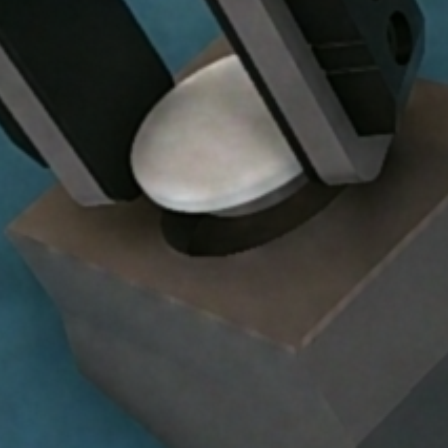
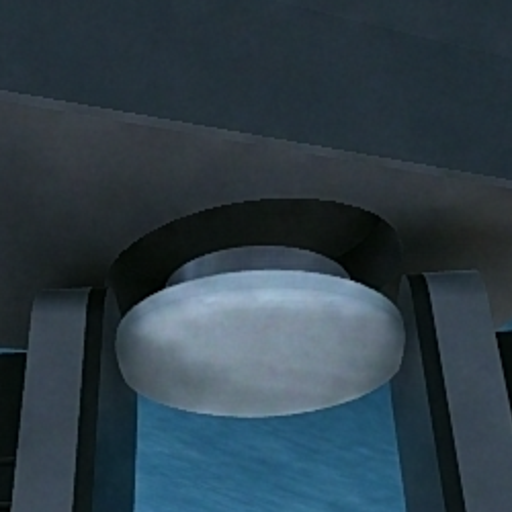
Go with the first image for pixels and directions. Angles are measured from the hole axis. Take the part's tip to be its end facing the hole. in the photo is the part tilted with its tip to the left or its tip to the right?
left

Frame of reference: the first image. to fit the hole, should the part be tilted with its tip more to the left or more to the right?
right

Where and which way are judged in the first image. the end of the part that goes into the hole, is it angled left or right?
left

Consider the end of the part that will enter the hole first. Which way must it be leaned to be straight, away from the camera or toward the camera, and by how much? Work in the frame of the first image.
Toward the camera, 4°

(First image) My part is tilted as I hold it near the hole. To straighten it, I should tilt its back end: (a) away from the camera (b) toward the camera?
a
